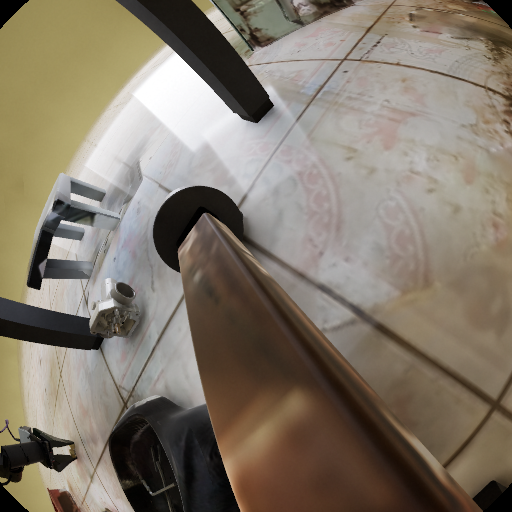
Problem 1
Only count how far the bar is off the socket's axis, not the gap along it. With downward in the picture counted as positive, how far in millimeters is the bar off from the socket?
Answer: +2 mm
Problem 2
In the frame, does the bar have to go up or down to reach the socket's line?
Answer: It has to go up in the frame.
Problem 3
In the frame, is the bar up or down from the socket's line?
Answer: It's down from the line in the frame.
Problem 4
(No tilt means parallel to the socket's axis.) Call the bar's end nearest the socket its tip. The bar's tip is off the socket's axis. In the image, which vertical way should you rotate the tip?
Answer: Down
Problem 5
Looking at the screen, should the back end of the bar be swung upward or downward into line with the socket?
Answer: upward
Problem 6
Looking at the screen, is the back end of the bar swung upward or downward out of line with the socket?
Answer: downward
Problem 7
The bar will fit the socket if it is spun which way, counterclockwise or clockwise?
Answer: counterclockwise
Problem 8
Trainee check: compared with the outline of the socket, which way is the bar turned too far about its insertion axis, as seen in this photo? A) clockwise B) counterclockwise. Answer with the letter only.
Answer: A
